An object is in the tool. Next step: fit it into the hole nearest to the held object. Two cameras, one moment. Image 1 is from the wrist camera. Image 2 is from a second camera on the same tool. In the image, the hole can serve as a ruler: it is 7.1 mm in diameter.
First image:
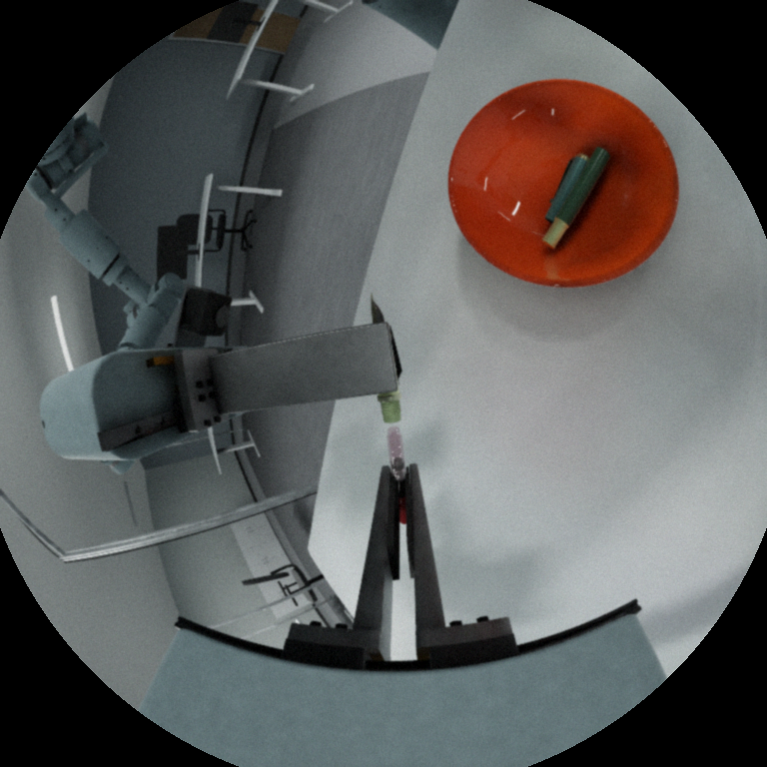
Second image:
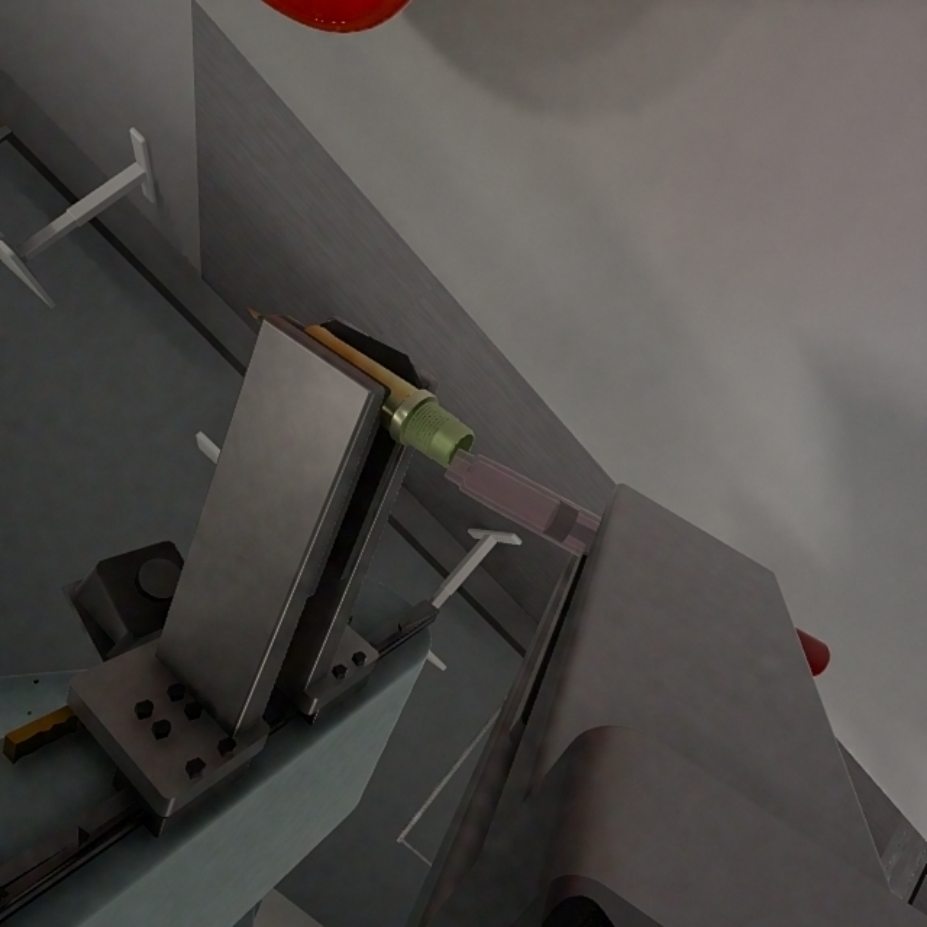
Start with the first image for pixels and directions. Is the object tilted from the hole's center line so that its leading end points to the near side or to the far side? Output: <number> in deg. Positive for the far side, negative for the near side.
-21
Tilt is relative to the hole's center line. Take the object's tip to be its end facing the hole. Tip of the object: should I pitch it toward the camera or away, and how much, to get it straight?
Away, 21°
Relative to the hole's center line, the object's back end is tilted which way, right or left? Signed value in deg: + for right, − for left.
0
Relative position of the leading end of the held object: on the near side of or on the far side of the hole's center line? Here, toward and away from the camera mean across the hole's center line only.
Near side
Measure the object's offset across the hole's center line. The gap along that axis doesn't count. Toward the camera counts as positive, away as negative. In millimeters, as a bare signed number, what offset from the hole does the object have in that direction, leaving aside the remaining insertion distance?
7
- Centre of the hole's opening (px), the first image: (392, 420)
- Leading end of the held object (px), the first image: (393, 430)
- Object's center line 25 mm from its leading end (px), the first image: (398, 469)
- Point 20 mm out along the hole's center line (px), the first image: (397, 459)
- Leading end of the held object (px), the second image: (451, 462)
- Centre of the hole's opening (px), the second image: (461, 450)
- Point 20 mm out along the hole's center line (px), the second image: (549, 512)
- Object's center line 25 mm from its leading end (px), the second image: (579, 531)
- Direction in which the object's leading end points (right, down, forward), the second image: [-0.88, -0.48, 0.02]
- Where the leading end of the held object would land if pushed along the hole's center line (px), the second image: (440, 454)
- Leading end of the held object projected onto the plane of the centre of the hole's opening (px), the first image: (392, 424)
